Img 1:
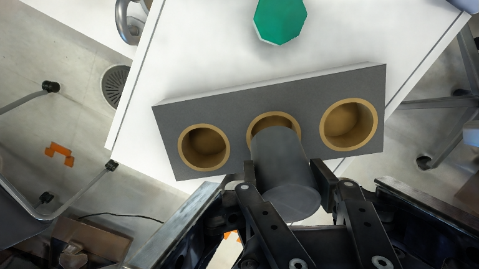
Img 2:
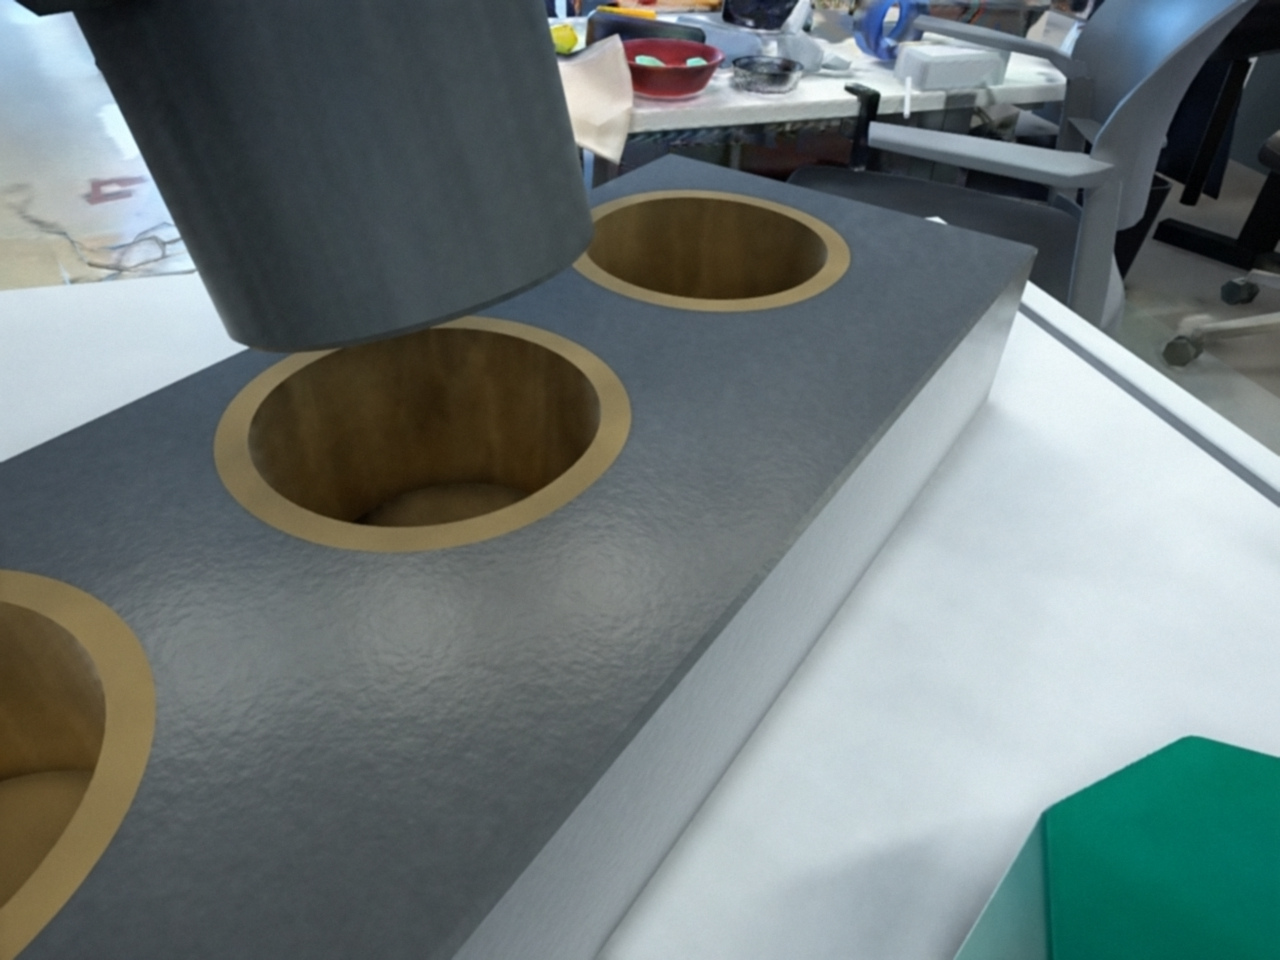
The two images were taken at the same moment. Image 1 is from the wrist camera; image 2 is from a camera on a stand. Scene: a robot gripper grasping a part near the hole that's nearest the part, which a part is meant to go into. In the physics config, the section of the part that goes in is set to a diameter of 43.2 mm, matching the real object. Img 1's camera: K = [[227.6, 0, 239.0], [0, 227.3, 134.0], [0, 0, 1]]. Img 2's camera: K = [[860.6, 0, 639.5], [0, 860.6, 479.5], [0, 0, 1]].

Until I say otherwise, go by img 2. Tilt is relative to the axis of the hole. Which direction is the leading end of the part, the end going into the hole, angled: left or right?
right
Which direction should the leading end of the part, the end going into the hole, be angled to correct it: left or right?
left
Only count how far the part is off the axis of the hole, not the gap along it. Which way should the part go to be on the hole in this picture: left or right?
left
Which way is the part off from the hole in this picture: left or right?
right
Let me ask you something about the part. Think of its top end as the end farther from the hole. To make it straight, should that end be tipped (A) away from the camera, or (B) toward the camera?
B
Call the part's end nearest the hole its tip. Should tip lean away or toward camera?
away
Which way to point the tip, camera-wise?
Away from the camera.
